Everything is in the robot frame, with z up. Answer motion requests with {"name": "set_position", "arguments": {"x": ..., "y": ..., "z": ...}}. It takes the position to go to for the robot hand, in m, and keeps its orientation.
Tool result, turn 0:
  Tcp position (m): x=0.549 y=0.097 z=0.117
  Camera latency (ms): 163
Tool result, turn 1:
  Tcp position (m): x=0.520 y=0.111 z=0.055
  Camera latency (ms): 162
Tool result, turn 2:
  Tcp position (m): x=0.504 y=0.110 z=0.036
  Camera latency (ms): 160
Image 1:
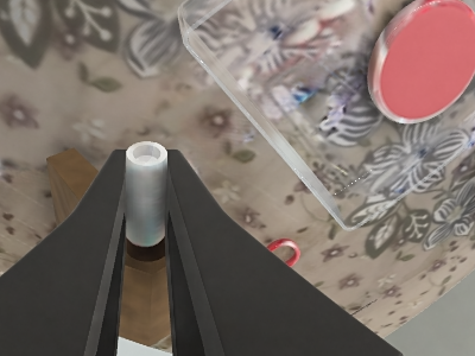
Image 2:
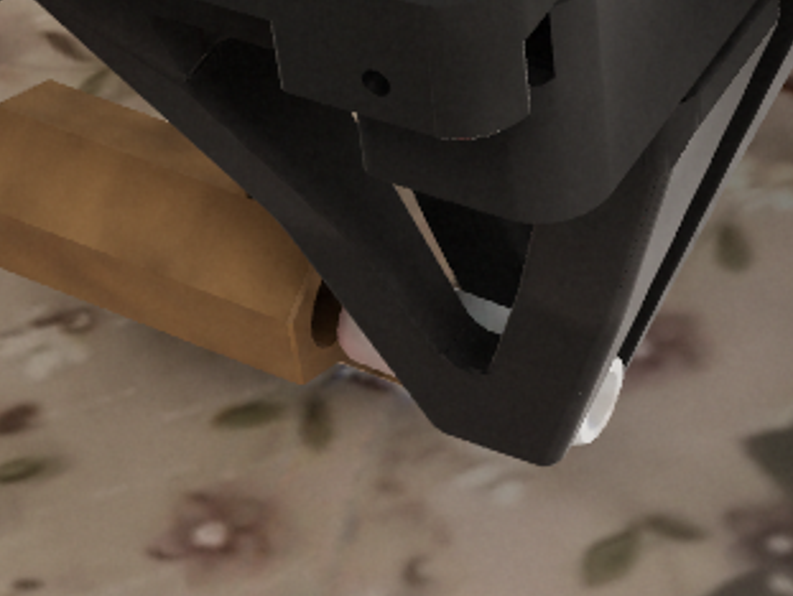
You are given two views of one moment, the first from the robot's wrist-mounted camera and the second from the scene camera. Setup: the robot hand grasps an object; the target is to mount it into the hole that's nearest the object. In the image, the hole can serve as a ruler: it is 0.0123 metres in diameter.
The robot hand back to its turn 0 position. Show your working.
Now at x=0.504 y=0.110 z=0.036
Move by x=0.045 y=-0.013 z=0.081
x: 0.504 + 0.045 = 0.549
y: 0.110 - 0.013 = 0.097
z: 0.036 + 0.081 = 0.117
So: {"name": "set_position", "arguments": {"x": 0.549, "y": 0.097, "z": 0.117}}
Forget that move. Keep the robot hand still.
{"name": "set_position", "arguments": {"x": 0.504, "y": 0.110, "z": 0.036}}
